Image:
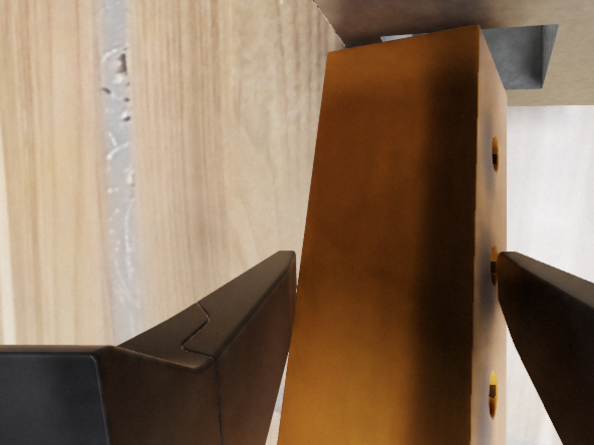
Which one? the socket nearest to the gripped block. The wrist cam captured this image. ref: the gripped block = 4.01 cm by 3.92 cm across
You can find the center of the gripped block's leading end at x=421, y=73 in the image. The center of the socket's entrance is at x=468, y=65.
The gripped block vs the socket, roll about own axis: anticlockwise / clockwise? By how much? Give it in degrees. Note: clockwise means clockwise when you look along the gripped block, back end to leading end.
10° anticlockwise
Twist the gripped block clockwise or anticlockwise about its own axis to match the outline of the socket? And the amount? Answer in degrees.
10° clockwise
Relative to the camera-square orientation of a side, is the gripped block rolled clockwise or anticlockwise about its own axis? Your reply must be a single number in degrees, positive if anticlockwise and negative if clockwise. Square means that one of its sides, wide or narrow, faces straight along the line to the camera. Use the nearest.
+20
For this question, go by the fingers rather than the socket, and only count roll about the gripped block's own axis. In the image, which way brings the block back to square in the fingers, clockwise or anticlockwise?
clockwise
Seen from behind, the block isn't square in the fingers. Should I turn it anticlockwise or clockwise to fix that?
clockwise
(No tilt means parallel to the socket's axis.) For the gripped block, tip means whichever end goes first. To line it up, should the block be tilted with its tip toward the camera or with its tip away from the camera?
Tilt it 5° with its tip toward the camera.
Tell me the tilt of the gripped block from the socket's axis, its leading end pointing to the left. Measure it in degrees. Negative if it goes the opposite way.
0
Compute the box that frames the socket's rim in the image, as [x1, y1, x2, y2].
[379, 23, 559, 92]
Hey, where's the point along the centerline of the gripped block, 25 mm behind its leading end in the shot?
x=416, y=157
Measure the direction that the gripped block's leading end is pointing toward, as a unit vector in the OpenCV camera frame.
[0.11, -0.95, 0.28]
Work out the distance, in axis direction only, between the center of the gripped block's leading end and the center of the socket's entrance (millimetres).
2.9
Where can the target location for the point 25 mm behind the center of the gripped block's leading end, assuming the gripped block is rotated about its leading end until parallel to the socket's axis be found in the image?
x=416, y=159
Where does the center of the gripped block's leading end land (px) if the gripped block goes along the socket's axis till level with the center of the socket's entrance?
x=422, y=64
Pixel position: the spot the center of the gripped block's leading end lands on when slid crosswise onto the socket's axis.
x=468, y=74
